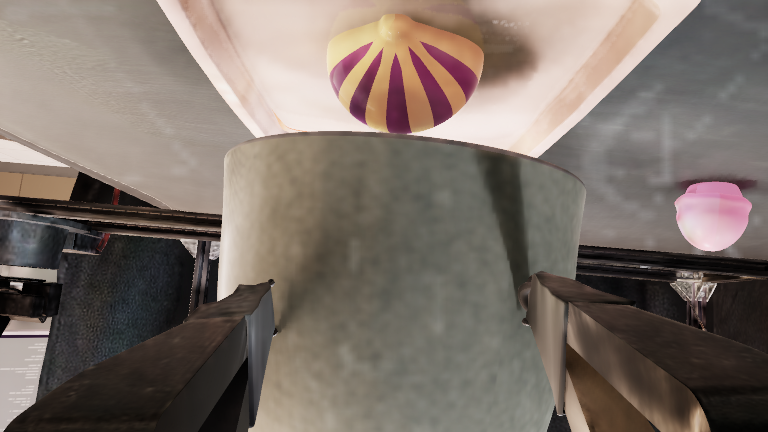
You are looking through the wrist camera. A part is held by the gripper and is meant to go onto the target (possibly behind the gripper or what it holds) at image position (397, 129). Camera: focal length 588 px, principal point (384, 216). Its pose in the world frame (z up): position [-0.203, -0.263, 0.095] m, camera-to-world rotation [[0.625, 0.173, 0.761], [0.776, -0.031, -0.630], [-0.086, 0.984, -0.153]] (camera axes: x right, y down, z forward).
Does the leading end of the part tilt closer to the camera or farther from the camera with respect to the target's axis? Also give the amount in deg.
Closer, 1°
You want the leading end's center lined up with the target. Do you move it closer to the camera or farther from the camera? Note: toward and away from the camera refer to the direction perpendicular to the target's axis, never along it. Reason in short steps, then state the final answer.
Leading end at (402, 181), target at (397, 129)
Gap along the axis ≈ 17.8 mm
Pushed straight on, it lands at (406, 133)
Its miss has a component of 2.9 px farther from the camera
Scale that way ≈ 0.83 px/mm
Offset = 2.9 / 0.83 = 3.5 mm
Answer: Closer
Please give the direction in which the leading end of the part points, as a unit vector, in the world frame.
[-0.01, 0.01, -1.00]
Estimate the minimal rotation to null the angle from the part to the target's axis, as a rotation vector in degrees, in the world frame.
[0, 0, 0]
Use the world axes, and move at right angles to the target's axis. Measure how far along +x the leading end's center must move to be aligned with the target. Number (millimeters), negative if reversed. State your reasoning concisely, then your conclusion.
Move right ≈ -3.6 mm, along [0.62, 0.78, 0.00]
Move farther from the camera ≈ -3.5 mm, along [0.78, -0.62, 0.00]
x: -3.6 × 0.62 + -3.5 × 0.78 = -5.0 mm
Answer: -5.0
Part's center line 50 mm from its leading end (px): (391, 322)
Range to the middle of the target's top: 21.2 cm
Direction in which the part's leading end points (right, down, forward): [0.09, -0.99, 0.14]
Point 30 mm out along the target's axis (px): (390, 212)
